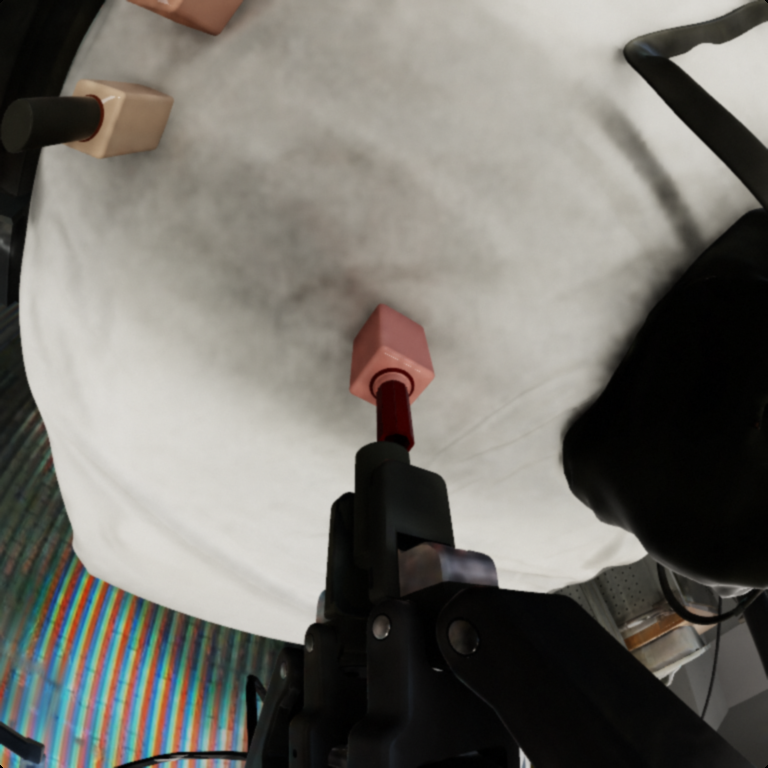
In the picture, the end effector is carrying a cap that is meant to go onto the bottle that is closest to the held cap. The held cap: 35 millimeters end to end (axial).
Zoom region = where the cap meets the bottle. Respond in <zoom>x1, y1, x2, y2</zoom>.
<zoom>310, 370, 440, 500</zoom>
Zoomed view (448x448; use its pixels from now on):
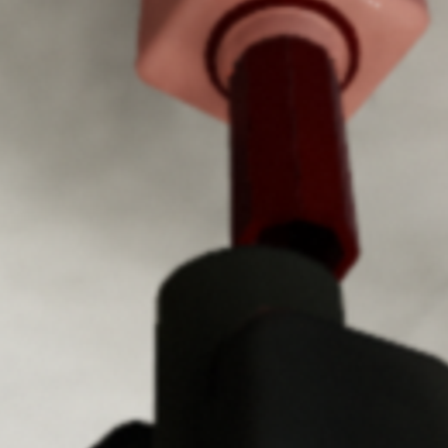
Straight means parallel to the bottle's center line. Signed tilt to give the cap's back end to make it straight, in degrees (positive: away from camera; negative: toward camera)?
-5°
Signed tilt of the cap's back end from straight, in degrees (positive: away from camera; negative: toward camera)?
+5°
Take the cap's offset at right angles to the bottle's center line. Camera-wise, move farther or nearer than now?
Farther
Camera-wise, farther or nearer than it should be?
Nearer
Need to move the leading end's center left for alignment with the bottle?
No
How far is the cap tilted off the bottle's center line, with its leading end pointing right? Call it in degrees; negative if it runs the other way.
0
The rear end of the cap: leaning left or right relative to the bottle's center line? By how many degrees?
0 deg
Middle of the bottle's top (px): [295, 254]
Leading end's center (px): [249, 302]
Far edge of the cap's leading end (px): [253, 355]
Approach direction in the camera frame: [-0.02, -0.59, 0.81]
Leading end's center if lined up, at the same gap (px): [301, 330]
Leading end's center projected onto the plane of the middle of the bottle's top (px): [247, 226]
